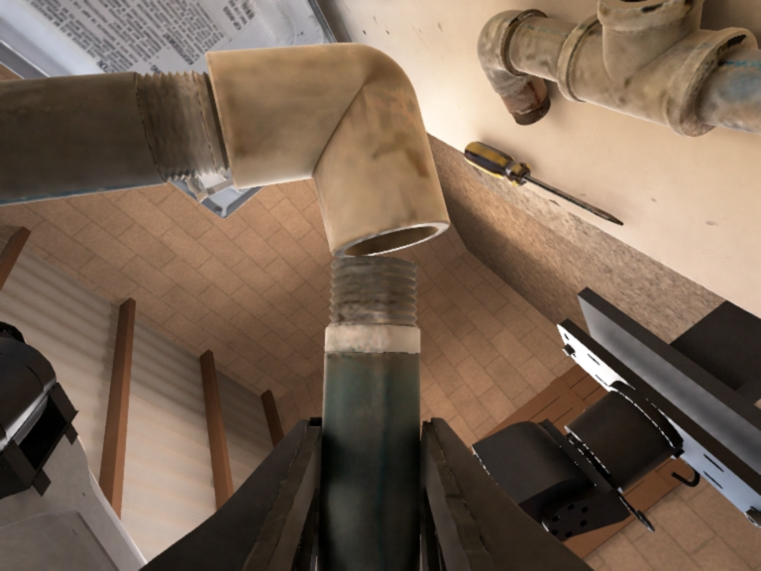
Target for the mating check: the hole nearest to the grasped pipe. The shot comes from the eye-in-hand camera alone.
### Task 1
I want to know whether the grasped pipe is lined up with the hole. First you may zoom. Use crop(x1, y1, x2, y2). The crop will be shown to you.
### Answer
crop(190, 121, 640, 571)
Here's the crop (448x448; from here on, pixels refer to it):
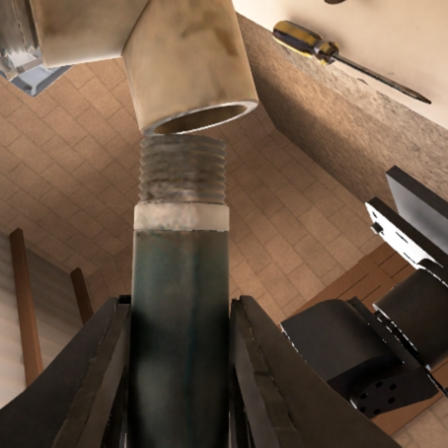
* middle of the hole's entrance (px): (200, 120)
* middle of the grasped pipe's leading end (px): (183, 143)
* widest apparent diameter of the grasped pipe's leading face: 87 px
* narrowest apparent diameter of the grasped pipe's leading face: 18 px
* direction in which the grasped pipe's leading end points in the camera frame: [0.02, -0.99, 0.17]
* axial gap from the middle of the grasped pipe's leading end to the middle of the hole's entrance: 3.9 mm
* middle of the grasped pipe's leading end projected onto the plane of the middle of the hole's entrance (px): (179, 127)

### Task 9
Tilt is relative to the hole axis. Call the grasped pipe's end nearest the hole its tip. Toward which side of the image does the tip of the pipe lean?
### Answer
Right

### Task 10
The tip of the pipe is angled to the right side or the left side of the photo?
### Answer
It is angled to the right side.

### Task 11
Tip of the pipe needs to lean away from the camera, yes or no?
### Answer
No

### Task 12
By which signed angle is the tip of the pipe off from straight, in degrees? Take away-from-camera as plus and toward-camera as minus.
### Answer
+6°

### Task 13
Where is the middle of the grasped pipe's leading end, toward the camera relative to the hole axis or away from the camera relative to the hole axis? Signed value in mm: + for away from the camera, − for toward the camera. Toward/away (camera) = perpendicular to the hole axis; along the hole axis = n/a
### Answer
2.5

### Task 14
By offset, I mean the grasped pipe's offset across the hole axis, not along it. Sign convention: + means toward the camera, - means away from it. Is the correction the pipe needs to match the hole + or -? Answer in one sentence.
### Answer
The correction is +.
